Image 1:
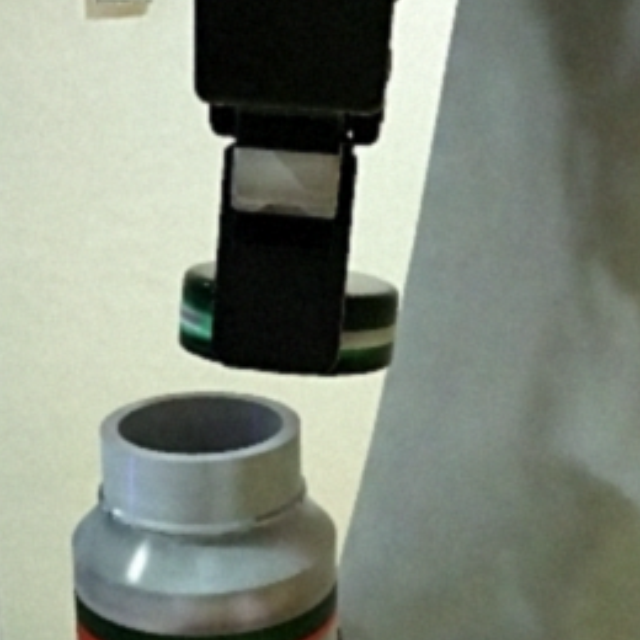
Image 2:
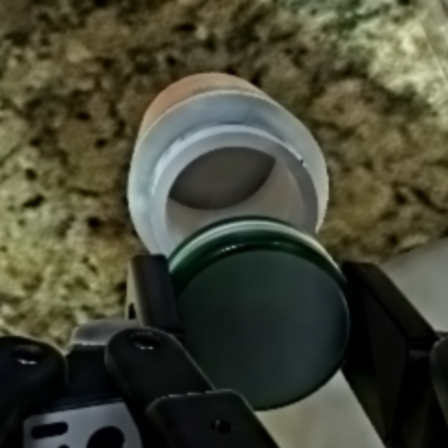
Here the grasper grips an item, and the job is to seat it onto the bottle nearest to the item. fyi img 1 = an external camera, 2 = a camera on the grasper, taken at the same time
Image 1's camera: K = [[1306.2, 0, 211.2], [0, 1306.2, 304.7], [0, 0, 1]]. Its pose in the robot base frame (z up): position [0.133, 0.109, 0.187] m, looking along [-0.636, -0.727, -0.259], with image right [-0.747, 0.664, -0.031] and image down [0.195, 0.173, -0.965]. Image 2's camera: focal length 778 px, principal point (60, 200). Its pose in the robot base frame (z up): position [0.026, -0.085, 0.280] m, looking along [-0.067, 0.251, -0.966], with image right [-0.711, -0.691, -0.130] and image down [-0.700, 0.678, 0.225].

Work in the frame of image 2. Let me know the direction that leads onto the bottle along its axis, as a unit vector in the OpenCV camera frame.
[0.13, -0.22, 0.97]
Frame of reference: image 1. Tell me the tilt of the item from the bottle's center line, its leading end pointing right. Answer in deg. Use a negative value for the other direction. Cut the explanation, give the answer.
-6
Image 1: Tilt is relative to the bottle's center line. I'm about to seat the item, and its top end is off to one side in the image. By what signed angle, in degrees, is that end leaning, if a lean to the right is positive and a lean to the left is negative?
6°
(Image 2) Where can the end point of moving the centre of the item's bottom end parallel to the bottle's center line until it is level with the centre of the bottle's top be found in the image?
(239, 280)
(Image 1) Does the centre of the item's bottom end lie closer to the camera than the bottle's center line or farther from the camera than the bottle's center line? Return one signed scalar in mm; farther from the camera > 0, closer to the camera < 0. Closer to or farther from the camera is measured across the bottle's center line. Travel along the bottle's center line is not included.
1.2
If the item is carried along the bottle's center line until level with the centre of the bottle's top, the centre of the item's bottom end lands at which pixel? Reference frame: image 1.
(286, 419)
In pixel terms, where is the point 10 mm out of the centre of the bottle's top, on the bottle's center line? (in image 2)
(237, 224)
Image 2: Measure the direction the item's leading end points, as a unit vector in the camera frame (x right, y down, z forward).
[0.04, -0.33, 0.94]
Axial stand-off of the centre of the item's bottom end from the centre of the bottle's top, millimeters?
13.5 mm
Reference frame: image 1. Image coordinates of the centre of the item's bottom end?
(284, 350)
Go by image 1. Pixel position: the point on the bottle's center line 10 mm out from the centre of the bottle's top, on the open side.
(198, 372)
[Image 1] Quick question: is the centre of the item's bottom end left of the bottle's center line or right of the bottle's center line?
right
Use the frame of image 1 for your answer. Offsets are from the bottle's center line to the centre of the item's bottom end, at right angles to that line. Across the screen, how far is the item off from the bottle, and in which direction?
16.1 mm to the right
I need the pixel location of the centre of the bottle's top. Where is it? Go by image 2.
(233, 213)
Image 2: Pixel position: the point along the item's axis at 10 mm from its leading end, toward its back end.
(254, 322)
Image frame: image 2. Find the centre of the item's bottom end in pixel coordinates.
(245, 300)
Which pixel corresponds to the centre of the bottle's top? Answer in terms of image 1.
(200, 423)
